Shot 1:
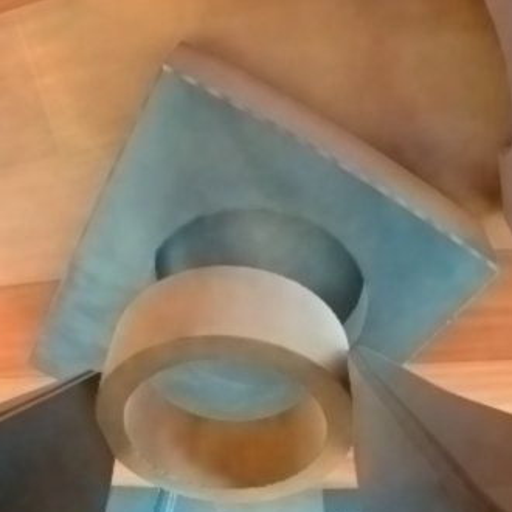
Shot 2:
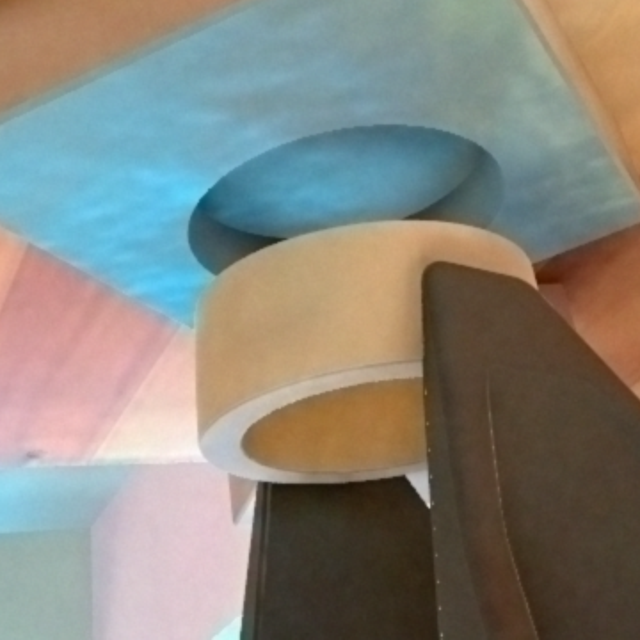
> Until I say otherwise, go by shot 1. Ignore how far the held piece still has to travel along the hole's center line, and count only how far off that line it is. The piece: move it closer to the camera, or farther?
Closer
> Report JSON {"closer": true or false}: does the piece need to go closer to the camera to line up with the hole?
{"closer": true}
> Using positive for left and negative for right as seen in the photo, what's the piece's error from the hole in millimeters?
+2.6 mm
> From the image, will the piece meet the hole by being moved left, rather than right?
No
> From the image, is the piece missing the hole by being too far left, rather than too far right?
Yes
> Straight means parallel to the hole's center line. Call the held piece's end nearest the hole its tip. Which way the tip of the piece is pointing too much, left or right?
It points too much to the left.
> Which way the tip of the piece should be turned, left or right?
It should be turned to the right.
